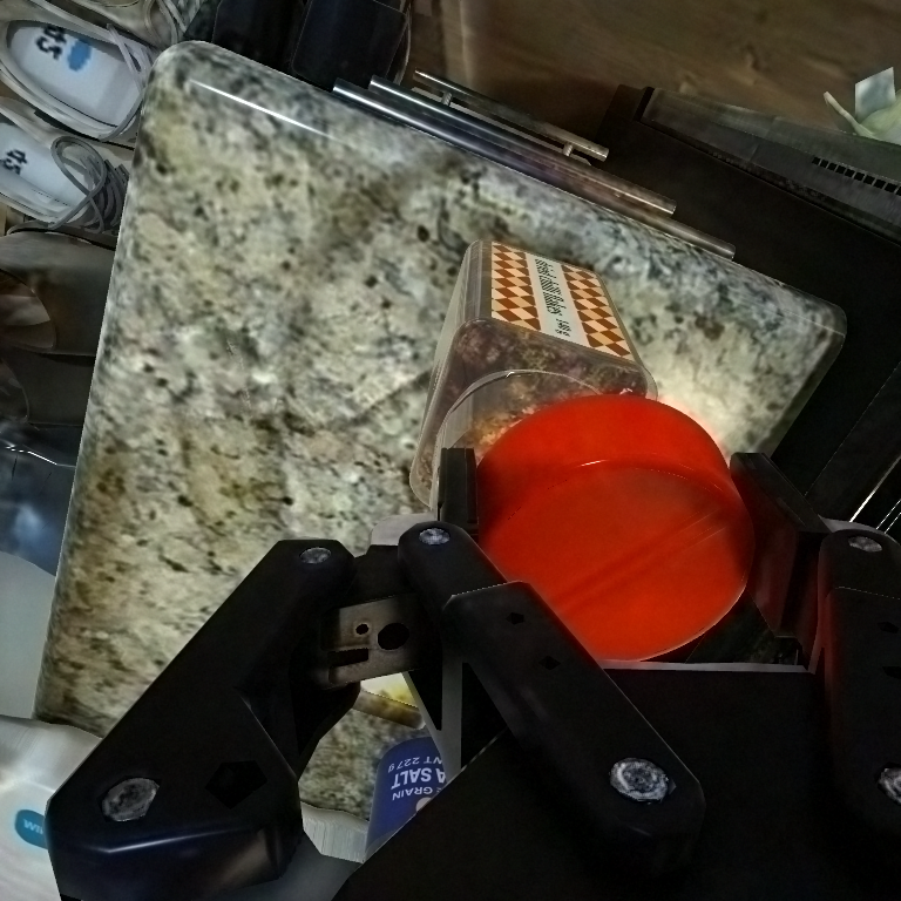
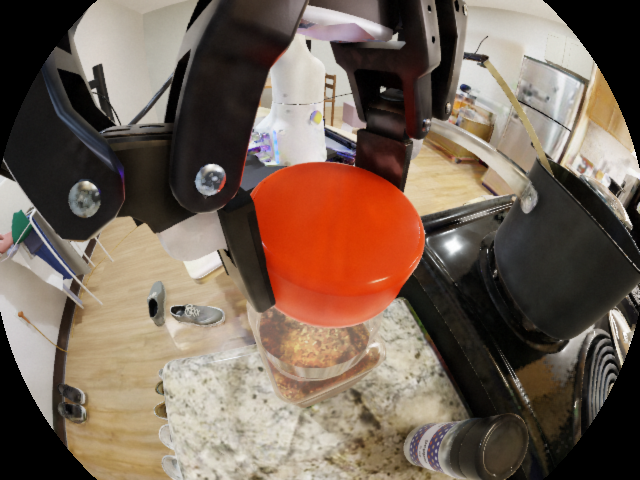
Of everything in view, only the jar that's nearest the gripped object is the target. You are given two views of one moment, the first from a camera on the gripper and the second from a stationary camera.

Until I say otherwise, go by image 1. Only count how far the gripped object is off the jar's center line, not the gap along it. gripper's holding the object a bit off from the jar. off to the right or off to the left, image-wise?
to the right

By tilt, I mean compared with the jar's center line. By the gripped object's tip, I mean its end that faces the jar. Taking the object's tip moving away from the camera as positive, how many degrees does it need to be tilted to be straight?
6°

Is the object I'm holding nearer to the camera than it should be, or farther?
It's nearer than it should be.
